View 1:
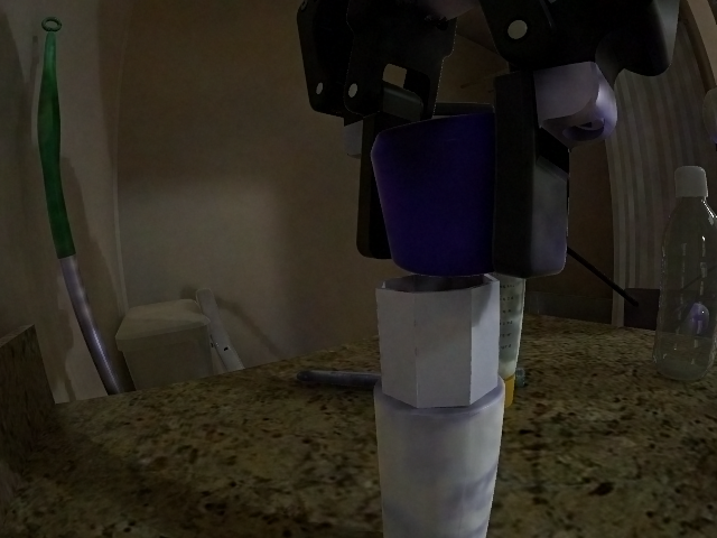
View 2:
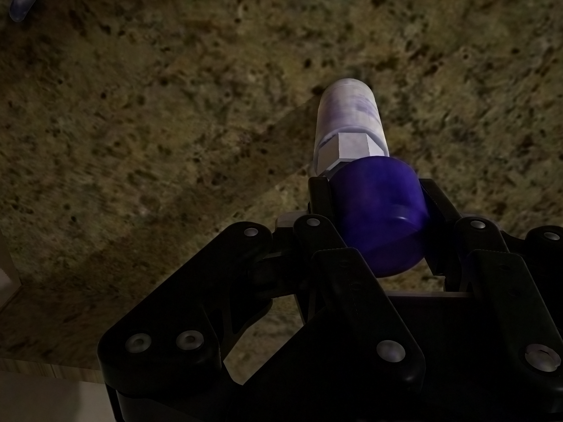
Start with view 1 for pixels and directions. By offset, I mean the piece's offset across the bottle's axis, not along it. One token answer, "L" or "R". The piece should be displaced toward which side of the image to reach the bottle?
L
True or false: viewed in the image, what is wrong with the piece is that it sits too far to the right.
True
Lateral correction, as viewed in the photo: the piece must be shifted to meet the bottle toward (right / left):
Left
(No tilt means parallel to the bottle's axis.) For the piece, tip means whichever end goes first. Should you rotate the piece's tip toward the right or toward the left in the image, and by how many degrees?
Toward the left, 4°
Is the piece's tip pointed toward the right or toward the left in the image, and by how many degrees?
Toward the right, 4°
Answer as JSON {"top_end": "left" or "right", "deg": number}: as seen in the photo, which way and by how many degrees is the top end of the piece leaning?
{"top_end": "left", "deg": 4}
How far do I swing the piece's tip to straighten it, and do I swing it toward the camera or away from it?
13°, toward the camera
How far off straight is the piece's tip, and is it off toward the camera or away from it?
13°, away from the camera
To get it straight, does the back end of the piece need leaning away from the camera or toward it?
Away from the camera
